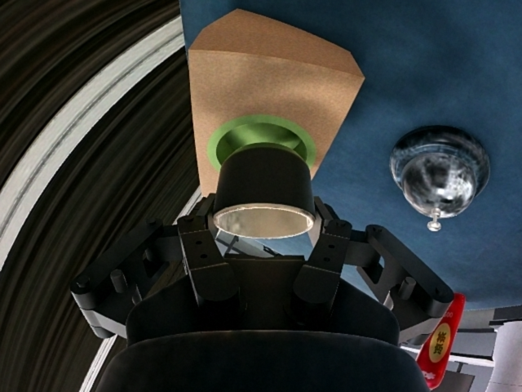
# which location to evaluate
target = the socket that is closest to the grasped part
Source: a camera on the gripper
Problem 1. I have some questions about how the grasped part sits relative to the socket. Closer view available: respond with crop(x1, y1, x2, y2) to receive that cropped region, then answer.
crop(200, 90, 370, 260)
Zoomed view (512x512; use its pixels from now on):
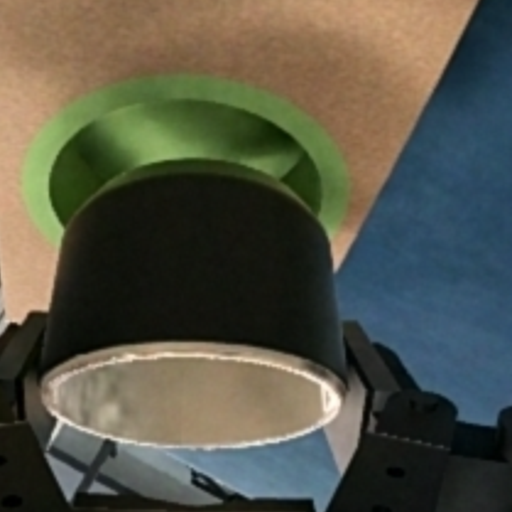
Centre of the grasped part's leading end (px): (196, 224)
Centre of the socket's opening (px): (184, 202)
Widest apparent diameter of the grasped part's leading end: 225 px
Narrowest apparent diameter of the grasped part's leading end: 123 px
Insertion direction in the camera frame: [0.04, -0.86, 0.51]
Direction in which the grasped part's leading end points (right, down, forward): [0.03, -0.90, 0.43]
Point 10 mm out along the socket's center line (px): (183, 238)
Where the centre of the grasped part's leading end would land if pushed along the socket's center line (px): (197, 201)

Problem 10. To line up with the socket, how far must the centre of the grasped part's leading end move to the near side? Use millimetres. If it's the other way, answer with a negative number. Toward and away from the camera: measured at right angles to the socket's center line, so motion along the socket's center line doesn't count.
-0.6

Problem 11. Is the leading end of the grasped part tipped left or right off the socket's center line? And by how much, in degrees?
Left, 1°

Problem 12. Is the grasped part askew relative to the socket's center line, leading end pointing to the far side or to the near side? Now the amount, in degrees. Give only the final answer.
Near side, 6°

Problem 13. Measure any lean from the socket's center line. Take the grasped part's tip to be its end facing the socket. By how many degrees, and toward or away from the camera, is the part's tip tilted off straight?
6 degrees, toward the camera.
